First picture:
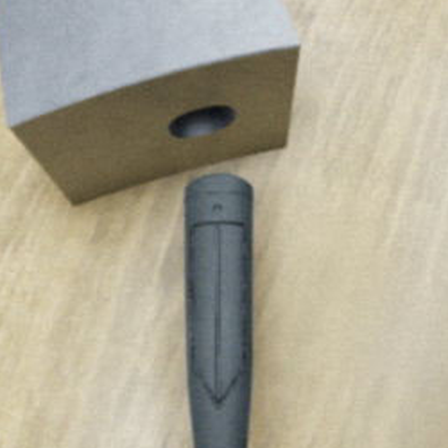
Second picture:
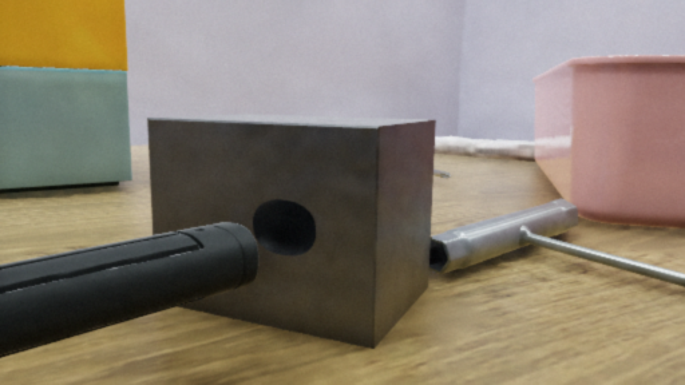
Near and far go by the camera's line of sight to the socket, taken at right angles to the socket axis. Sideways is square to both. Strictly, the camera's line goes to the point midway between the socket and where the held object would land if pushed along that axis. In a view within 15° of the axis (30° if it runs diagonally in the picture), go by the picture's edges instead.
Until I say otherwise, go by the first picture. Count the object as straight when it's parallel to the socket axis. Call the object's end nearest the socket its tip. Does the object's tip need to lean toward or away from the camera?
It needs to lean toward the camera.
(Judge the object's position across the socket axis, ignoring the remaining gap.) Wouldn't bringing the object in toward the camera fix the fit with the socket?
Yes
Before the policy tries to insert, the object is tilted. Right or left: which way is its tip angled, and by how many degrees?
Right, 15 degrees
